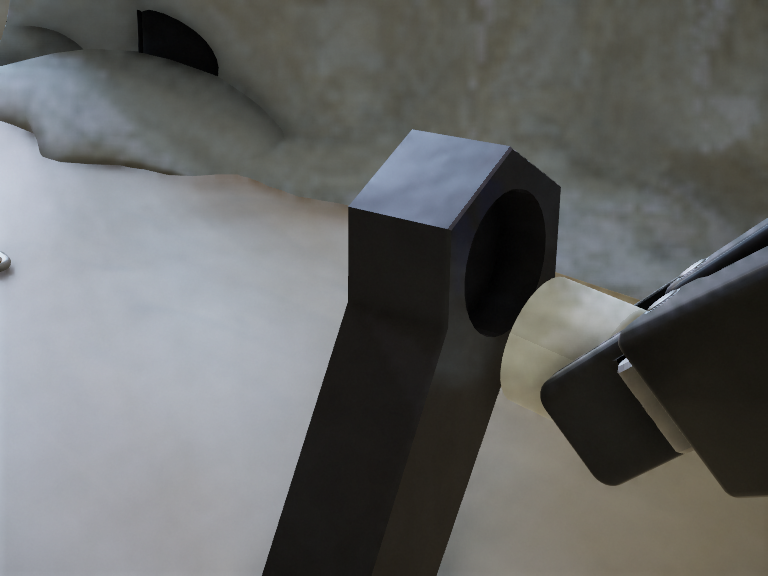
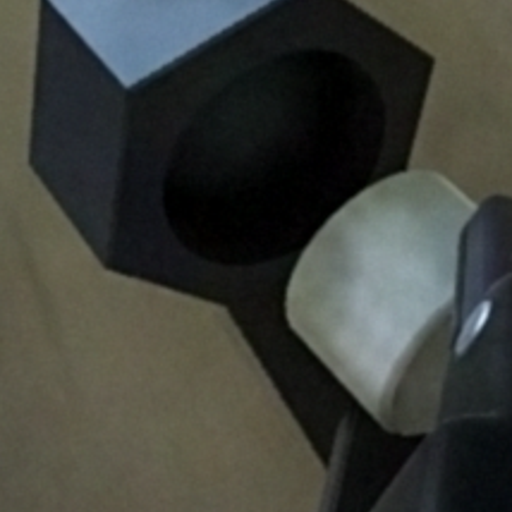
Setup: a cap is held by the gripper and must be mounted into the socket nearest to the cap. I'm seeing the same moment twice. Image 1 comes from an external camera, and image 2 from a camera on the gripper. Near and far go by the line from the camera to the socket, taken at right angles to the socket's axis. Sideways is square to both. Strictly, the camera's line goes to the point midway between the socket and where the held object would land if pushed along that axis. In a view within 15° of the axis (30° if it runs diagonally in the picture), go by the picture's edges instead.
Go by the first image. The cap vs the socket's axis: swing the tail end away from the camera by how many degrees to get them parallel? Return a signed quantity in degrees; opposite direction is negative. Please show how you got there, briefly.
If it were straight, the cap would be seen about 63° from end-on
It's seen about 66° from end-on
Its tail end leans 66 - 63 = 3° away from the camera, so its leading end points toward the camera
Answer: -3
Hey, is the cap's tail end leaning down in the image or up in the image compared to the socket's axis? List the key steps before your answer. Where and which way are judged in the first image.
Leading end at (538, 339)
10 mm back along its center line: (583, 359)
If it were straight, that would be at (585, 352)
The difference has a component of 7.1 px down in the image
At about 5.31 px/mm, that's 7.1 / 5.31 = 1.3 mm
Its tail end leans asin(1.3 / 10) = 7° that way, so its leading end points up in the image
Answer: Down
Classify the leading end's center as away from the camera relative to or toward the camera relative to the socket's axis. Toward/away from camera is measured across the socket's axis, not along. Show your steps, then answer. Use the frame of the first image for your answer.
The first image: leading end at (538, 339), socket at (506, 263)
The second image: leading end at (374, 257), socket at (279, 161)
Let g be the gap along the axis, d the offset away from the first image's camera, and s the offset downward in the first image
s ≈ 12.8 mm
In the first image it looks 9.4 mm out along the axis: 0.87 g + 0.49 d - 0.02 s = 9.4
In the second image it looks 0.2 mm across the axis (right is positive): 0.99 d - 0.14 s = 0.2
Solving: g = 10.0 mm, d = 2.0 mm
Answer: Away
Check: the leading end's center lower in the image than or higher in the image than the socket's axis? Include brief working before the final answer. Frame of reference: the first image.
Leading end at (538, 339), socket at (506, 263)
Gap along the axis ≈ 9.9 mm
Pushed straight in, it lands at (495, 327)
Its miss has a component of 65.0 px down in the image
Scale that way ≈ 5.08 px/mm
Offset = 65.0 / 5.08 = 12.8 mm
Answer: Lower
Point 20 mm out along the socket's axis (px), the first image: (598, 285)
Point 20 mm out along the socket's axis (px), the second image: (371, 257)
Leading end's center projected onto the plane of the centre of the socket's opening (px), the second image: (331, 213)
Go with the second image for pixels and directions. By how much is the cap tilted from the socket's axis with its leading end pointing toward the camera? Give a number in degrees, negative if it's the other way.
8
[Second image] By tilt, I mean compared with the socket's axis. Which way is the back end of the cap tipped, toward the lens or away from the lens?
Away from the lens
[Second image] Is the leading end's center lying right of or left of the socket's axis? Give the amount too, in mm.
0.2 mm right
